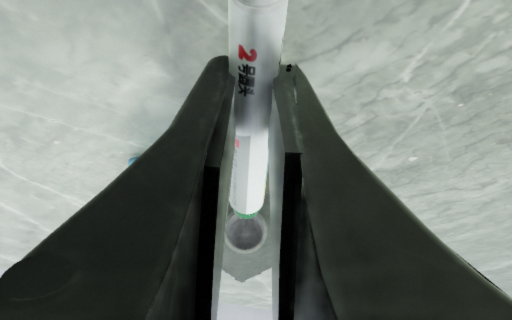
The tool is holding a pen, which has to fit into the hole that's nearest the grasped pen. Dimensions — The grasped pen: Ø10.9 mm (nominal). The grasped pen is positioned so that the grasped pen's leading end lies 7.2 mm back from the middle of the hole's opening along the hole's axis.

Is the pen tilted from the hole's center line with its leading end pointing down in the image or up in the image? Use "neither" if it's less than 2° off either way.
Down

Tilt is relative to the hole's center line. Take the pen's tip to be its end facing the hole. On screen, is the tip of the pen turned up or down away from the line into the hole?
down

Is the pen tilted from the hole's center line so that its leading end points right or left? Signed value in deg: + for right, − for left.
-2

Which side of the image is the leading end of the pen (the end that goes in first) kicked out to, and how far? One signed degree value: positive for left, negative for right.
2°

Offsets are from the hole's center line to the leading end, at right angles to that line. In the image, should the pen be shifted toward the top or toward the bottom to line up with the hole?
Toward the bottom

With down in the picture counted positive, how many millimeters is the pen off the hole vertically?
-7.3 mm
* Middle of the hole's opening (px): [244, 230]
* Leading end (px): [246, 206]
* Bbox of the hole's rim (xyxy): [225, 211, 263, 249]
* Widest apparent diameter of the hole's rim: 38 px
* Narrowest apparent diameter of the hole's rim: 38 px
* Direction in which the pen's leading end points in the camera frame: [-0.04, 0.44, 0.90]
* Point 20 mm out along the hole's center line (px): [244, 226]
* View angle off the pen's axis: 21°
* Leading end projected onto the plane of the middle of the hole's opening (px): [246, 209]
